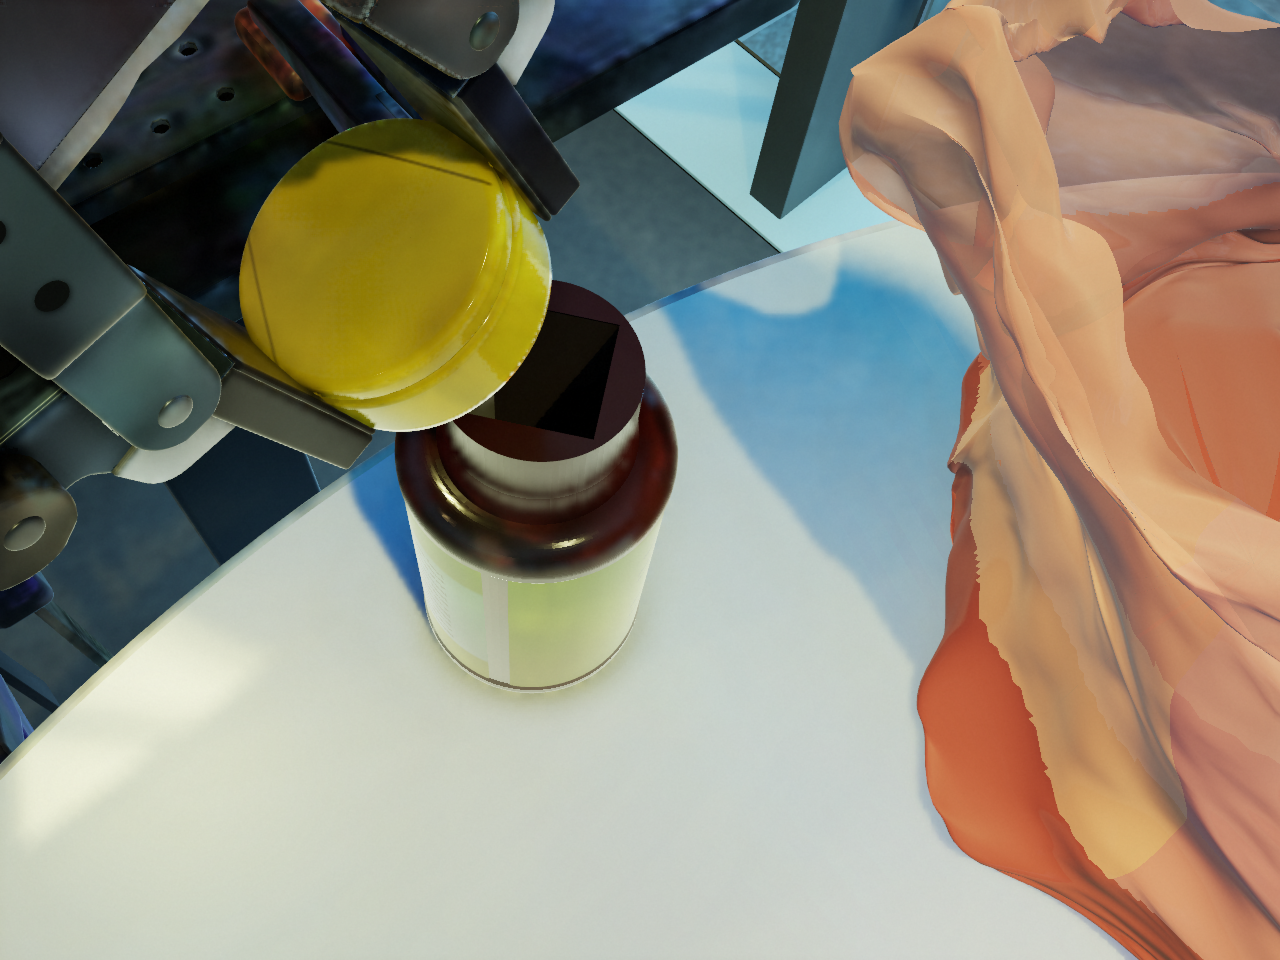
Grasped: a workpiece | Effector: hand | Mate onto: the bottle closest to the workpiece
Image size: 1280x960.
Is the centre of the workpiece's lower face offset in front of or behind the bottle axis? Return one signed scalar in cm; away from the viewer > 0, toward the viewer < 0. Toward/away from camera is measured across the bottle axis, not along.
0.3

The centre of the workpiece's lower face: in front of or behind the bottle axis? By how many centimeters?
behind, 0.3 cm

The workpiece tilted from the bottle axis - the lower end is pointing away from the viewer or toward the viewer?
away

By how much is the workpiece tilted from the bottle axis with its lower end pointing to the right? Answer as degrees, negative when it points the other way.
25

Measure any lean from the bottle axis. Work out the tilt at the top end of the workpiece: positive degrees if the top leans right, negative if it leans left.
-25°
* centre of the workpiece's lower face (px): [422, 298]
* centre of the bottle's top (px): [541, 367]
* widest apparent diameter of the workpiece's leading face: 280 px
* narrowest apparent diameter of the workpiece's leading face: 223 px
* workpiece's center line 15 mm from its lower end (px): [366, 251]
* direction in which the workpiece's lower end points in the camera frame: [0.32, 0.28, 0.90]
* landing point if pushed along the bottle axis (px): [429, 354]
